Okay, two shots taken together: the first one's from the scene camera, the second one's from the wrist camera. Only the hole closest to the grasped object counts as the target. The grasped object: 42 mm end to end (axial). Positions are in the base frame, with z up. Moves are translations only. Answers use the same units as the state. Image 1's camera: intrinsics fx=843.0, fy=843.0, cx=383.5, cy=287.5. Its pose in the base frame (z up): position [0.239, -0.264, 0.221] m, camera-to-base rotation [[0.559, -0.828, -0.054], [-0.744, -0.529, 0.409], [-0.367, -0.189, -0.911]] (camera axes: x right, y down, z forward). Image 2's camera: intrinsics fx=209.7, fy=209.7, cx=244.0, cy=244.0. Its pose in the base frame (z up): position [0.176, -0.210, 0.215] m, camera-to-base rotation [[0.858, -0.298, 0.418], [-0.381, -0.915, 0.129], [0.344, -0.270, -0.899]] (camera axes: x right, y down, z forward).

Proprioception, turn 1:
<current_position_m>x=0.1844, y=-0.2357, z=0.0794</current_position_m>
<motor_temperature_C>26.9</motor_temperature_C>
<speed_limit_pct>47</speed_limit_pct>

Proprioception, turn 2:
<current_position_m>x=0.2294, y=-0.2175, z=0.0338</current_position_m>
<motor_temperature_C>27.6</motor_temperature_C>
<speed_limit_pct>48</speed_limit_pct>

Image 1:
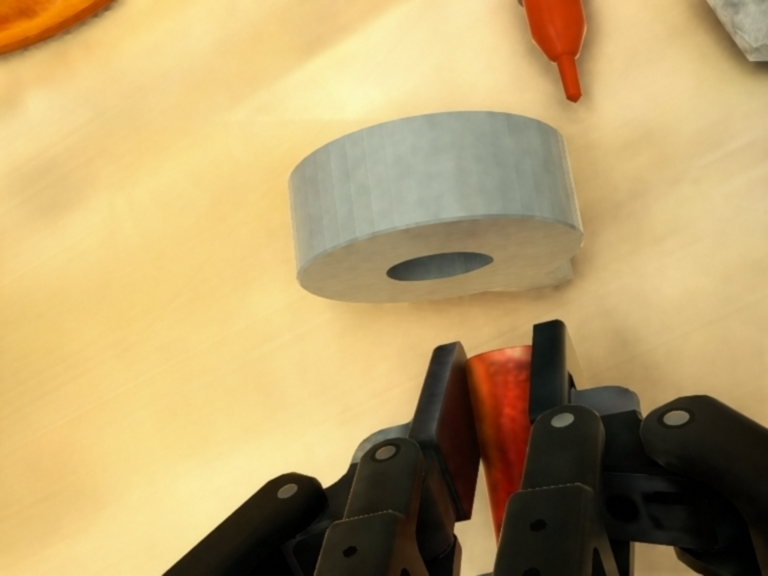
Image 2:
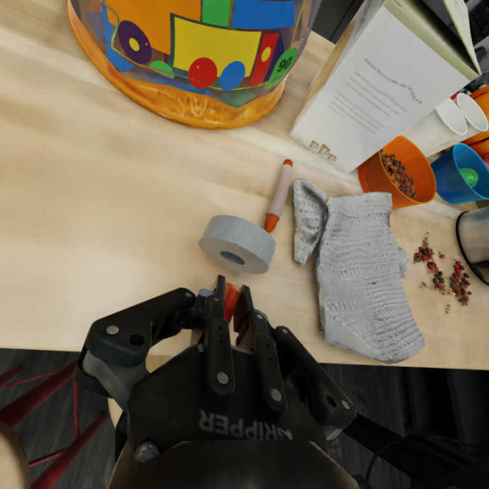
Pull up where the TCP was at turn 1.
x=0.1844, y=-0.2357, z=0.0794
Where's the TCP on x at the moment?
0.2294
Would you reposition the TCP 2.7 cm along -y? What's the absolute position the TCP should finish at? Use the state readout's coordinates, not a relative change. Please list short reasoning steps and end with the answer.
Now at x=0.2294, y=-0.2175, z=0.0338
Move by x=0.0000, y=-0.0270, z=0.0000
x: 0.2294 + 0.0000 = 0.2294
y: -0.2175 - 0.0270 = -0.2445
z: 0.0338 + 0.0000 = 0.0338
So: x=0.2294, y=-0.2445, z=0.0338
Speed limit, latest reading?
48%
